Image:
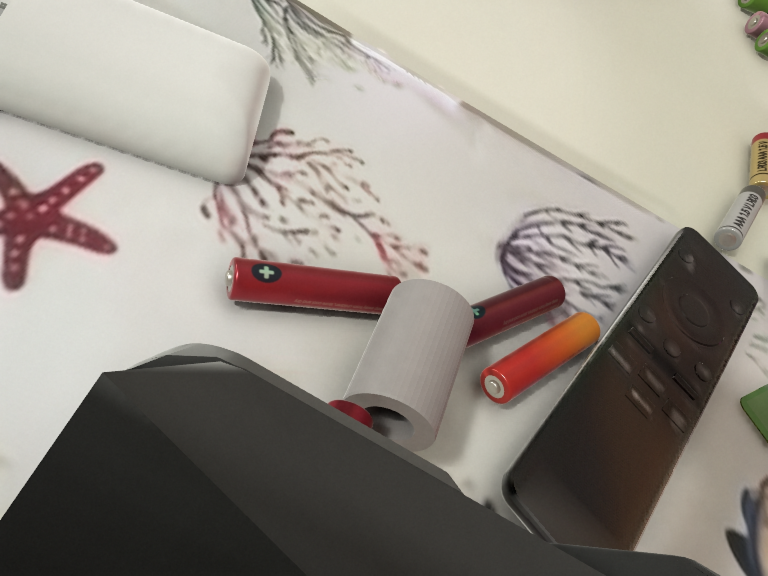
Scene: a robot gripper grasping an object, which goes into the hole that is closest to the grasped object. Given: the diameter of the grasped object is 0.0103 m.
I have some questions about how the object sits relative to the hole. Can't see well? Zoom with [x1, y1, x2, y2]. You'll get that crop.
[210, 250, 440, 480]
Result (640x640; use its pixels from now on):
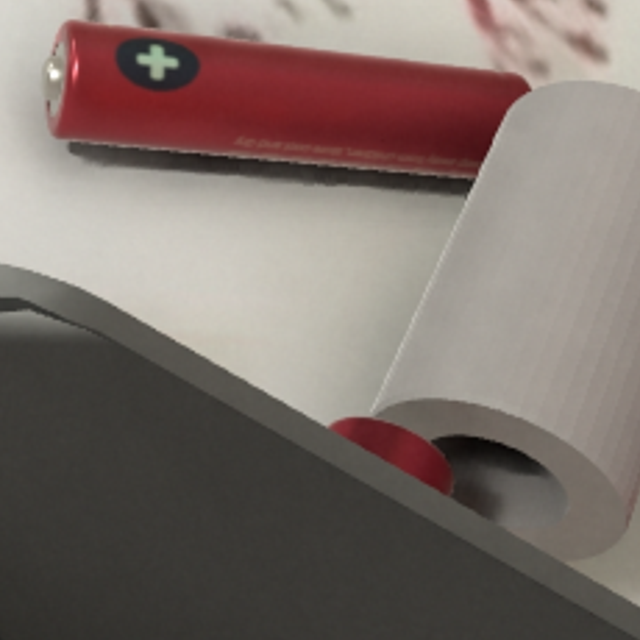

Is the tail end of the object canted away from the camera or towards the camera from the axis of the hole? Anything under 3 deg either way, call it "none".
none

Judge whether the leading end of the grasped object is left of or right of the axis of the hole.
left

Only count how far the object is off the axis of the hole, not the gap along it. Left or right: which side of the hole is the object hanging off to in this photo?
left

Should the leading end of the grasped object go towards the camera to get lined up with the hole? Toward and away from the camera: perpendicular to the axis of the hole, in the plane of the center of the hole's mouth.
no
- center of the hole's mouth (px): (492, 483)
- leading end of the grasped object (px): (395, 441)
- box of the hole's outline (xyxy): [418, 435, 569, 529]
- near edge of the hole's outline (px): (510, 446)
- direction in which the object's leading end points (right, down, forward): [0.32, -0.71, 0.62]
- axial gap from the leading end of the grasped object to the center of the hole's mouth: 2.1 mm
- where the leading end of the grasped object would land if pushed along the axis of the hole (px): (406, 417)
